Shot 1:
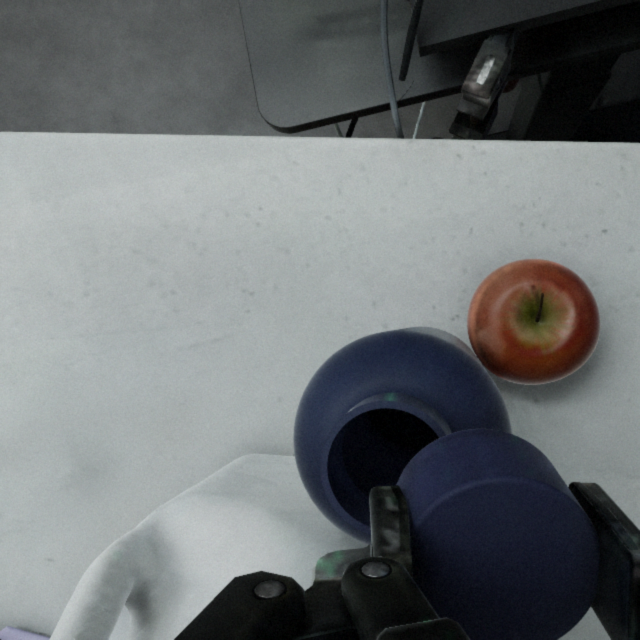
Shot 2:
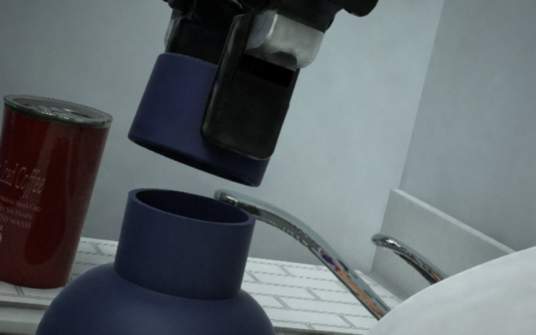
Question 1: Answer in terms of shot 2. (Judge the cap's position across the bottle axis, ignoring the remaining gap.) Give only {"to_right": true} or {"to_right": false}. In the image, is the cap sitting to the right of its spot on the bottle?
{"to_right": false}
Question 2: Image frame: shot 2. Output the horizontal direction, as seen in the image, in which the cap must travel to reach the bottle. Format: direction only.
right
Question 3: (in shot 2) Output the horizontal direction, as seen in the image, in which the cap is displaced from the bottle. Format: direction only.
left
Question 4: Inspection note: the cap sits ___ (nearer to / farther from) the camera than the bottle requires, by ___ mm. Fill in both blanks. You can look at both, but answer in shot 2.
Farther from, 23.9 mm
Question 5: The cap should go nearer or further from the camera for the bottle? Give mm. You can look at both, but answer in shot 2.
Nearer, 23.9 mm.
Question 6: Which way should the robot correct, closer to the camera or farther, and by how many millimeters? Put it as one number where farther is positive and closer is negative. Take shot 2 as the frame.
-23.9 mm
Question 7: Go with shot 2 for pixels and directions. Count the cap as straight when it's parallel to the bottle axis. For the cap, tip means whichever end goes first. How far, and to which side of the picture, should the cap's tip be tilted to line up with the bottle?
9° to the right
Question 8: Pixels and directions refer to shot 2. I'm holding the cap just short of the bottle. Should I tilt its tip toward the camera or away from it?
Away from the camera.
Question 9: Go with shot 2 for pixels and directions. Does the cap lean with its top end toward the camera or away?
away
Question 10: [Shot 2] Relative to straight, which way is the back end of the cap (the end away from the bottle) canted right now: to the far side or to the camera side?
Far side
